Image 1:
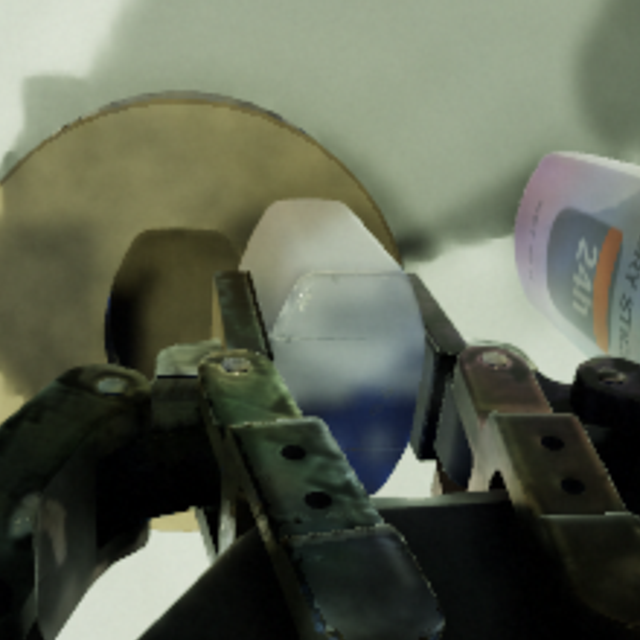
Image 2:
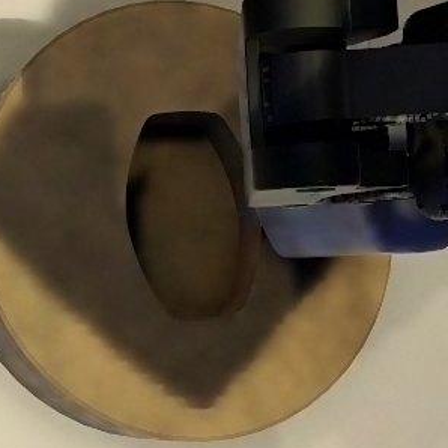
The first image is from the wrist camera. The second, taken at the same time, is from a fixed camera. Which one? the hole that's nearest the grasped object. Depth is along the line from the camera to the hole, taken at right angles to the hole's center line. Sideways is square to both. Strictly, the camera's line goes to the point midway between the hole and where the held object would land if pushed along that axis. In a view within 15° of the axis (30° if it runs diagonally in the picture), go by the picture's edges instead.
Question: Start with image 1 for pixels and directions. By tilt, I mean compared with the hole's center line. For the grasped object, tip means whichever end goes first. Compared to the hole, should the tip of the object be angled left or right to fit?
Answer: Right.
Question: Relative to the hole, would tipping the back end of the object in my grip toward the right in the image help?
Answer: No
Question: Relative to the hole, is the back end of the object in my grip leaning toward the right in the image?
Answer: Yes
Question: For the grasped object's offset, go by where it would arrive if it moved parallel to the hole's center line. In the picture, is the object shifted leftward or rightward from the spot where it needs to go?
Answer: It's shifted rightward.
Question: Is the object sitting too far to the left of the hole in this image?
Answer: No
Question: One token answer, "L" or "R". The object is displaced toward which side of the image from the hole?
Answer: R
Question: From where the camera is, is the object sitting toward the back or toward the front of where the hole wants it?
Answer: front
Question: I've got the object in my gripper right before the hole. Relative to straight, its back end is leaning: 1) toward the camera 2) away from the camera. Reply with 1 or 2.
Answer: 2
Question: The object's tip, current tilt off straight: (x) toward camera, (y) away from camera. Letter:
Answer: x
